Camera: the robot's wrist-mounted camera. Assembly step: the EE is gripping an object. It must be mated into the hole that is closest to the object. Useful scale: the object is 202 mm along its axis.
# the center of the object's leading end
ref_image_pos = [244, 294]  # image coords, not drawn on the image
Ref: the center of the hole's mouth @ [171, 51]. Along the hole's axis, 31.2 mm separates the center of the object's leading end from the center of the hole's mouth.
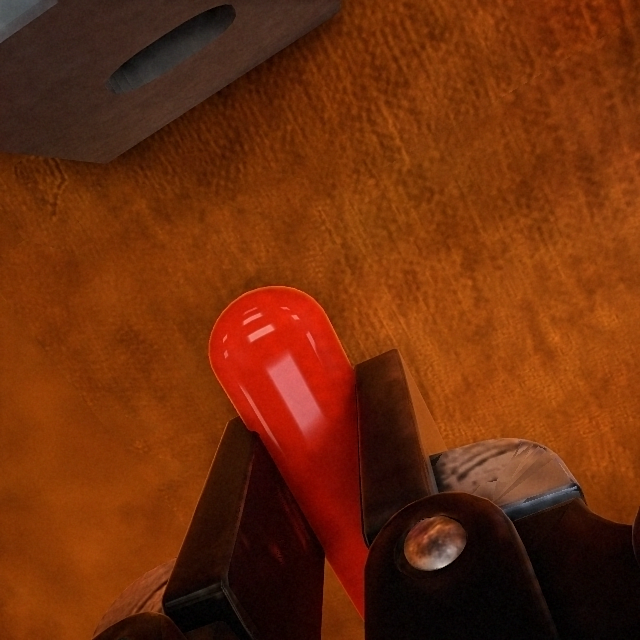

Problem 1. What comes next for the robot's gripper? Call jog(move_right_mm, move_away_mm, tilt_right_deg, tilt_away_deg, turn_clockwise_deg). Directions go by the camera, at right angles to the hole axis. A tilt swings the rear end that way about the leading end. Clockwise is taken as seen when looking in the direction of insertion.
jog(8.8, -1.7, 4, -1, 0)
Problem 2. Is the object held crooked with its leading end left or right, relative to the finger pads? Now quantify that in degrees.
0°
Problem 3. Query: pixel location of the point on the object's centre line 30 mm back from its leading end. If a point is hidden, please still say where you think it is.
[338, 468]
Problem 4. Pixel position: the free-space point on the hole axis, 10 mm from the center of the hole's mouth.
[214, 122]
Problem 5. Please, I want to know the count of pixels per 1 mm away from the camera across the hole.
2.8
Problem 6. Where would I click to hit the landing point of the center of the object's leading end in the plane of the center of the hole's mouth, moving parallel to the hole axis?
[114, 90]
